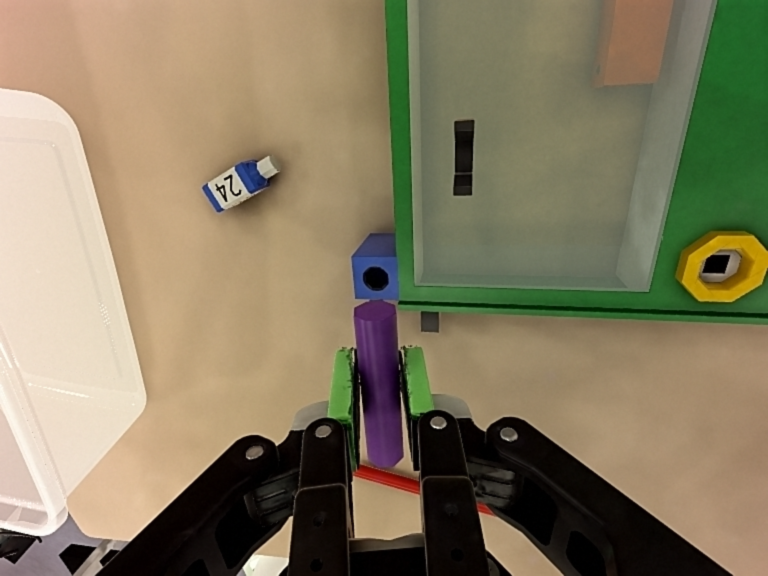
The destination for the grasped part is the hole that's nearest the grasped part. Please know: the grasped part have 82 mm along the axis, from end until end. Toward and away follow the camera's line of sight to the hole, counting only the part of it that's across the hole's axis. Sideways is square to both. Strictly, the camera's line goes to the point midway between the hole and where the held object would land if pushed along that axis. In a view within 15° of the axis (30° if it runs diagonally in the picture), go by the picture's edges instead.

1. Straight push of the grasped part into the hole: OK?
Not yet. Tilt the grasped part's back end 12 degrees left and 6 degrees away from the camera, pivoting on its leading end. Shift the grasped part 0.0071 m left and 0.0047 m towards the camera. Then guide it straight in.
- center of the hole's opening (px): (375, 278)
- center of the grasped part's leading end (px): (376, 303)
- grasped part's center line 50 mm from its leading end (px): (378, 353)
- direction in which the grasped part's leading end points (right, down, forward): [-0.04, -0.40, 0.91]
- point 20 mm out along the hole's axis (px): (367, 292)
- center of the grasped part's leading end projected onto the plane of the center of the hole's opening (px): (382, 290)
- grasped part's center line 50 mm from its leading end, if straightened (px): (352, 353)
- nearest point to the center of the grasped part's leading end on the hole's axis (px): (368, 291)
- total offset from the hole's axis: 0.0085 m
